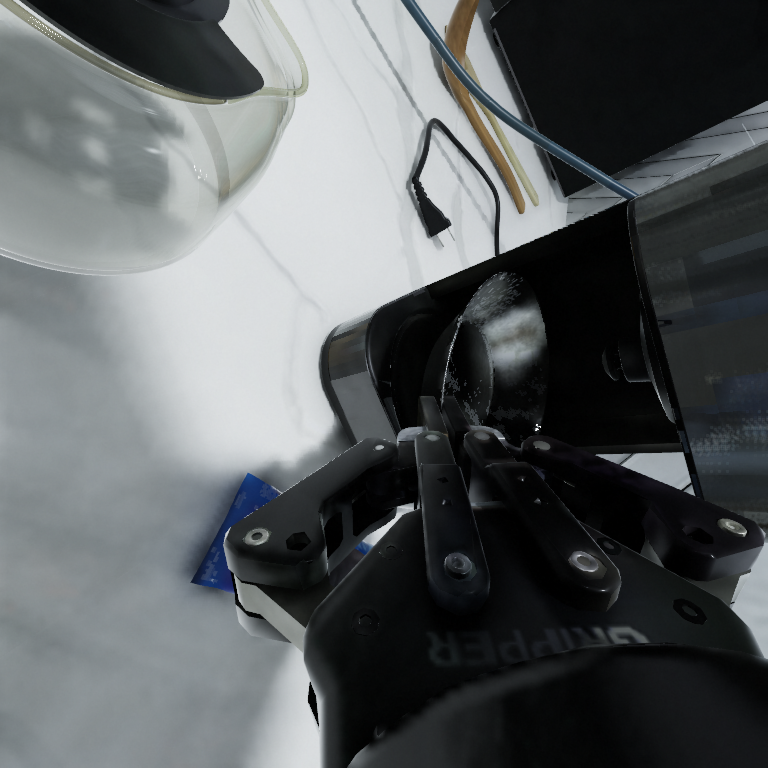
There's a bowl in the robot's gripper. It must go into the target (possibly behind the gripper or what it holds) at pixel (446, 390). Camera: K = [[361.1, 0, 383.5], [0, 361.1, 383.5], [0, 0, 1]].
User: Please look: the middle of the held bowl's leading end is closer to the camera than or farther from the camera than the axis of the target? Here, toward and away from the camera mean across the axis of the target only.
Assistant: Closer
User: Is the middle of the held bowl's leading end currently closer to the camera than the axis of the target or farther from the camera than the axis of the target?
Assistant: Closer
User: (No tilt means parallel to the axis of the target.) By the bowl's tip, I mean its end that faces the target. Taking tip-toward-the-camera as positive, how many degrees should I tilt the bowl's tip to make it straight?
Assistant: 2 degrees
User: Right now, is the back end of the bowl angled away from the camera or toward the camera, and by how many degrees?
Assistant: Toward the camera, 2 degrees
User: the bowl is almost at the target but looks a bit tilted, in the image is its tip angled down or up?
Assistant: its tip is angled up.
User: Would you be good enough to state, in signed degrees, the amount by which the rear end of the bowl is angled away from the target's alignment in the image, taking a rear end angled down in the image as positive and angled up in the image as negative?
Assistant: +15°
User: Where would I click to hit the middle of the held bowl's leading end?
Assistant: (461, 390)
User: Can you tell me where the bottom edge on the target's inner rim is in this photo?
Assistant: (462, 474)
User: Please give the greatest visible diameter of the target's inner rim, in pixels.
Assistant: 171
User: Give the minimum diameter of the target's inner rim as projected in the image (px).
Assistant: 92
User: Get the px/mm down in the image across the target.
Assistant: 1.4
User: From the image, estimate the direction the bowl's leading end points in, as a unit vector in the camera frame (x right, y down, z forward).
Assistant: [-0.73, -0.10, 0.68]
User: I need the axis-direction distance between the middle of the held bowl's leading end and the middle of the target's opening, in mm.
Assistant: 23.4
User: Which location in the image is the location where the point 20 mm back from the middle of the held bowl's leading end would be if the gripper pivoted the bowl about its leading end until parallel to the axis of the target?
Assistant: (491, 385)
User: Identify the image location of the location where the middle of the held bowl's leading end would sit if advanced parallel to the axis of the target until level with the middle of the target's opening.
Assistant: (430, 396)
